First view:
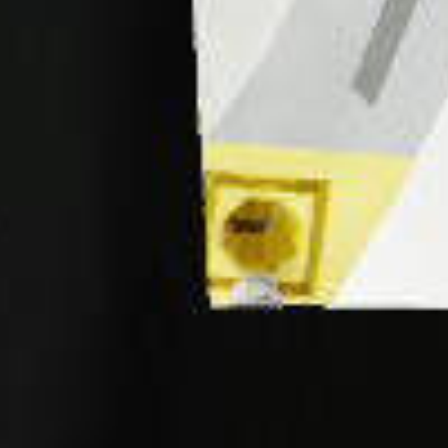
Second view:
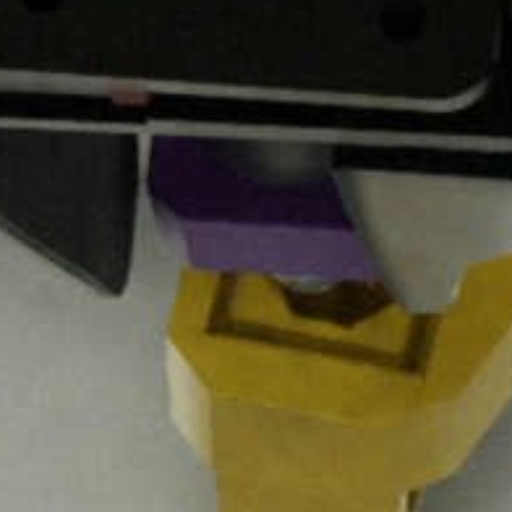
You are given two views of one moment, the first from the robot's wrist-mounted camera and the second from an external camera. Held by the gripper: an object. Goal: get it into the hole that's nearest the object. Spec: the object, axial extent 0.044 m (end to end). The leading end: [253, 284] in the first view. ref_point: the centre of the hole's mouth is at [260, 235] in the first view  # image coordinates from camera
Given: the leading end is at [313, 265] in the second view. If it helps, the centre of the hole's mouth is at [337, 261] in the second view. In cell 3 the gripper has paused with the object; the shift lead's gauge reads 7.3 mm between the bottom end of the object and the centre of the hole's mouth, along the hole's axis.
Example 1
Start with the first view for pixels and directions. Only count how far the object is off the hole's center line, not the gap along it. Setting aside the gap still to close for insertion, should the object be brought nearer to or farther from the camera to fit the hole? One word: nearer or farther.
nearer

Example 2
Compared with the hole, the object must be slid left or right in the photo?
Right

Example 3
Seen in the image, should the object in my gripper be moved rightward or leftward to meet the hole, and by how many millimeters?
Rightward, 3 mm

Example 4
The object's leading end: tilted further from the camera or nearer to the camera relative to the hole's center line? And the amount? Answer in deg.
nearer, 8 degrees

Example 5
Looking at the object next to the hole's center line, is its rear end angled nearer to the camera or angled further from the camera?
further

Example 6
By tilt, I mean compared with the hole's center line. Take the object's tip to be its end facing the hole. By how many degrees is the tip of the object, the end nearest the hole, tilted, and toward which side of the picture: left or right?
4° to the right

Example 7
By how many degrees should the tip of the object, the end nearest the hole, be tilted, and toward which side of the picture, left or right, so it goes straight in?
4° to the left
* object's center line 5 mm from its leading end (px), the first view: [254, 302]
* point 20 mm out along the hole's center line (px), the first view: [273, 290]
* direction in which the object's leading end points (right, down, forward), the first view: [-0.02, -0.45, 0.89]
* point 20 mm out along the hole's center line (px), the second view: [339, 143]
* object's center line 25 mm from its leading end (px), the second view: [294, 150]
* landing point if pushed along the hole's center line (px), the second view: [312, 306]
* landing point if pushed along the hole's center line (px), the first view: [249, 264]
